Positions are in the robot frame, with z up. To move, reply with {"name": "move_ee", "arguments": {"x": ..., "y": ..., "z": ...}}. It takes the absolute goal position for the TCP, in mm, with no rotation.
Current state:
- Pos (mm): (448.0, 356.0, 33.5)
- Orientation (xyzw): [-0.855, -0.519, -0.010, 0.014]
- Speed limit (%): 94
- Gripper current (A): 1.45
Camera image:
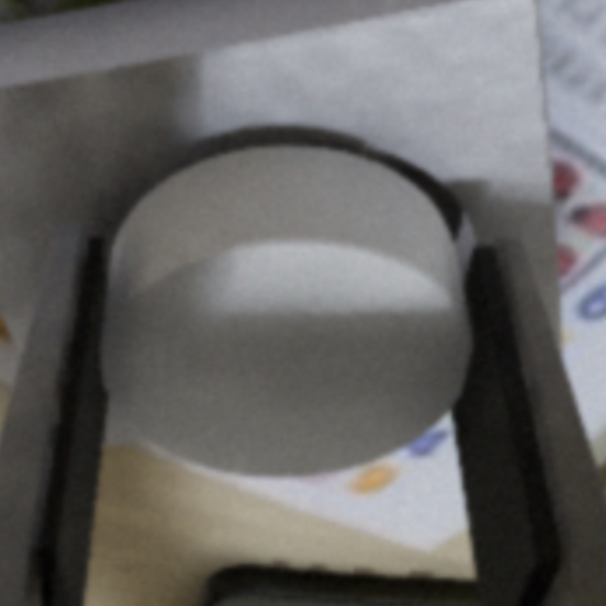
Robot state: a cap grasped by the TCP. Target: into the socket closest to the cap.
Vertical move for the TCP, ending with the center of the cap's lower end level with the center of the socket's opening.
{"name": "move_ee", "arguments": {"x": 448.0, "y": 356.0, "z": 28.1}}
